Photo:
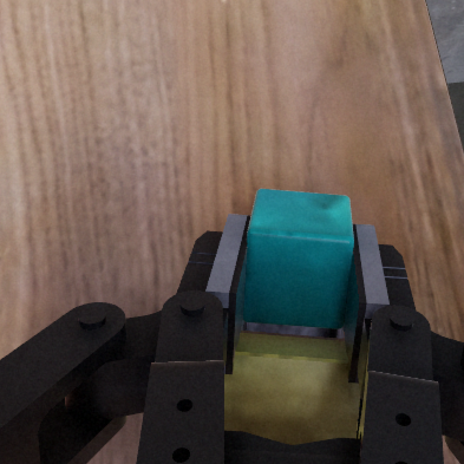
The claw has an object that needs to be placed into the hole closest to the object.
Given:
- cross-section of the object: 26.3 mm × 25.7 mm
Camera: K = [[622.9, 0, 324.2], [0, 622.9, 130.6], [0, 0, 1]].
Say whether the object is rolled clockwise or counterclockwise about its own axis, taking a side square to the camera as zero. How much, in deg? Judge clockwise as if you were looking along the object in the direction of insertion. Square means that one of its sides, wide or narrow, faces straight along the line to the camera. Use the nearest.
counterclockwise, 1°
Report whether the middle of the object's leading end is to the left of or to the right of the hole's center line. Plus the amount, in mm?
right, 0.3 mm
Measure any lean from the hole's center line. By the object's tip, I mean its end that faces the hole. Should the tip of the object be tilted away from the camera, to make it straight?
No
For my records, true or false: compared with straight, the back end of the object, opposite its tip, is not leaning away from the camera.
True
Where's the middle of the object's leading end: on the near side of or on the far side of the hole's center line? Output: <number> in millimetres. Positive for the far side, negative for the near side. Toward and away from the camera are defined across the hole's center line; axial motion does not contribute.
-2.8
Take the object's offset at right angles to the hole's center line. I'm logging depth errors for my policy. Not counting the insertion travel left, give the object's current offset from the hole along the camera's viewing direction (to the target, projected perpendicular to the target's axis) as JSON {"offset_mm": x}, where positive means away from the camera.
{"offset_mm": -2.8}
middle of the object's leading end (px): (294, 298)
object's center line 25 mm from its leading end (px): (301, 217)
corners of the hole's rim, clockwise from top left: (246, 303), (338, 311), (344, 338), (236, 329)
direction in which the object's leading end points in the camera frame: [-0.09, 0.94, 0.33]
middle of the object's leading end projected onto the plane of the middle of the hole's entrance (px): (292, 322)
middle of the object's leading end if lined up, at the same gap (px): (293, 296)
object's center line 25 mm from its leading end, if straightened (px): (302, 207)
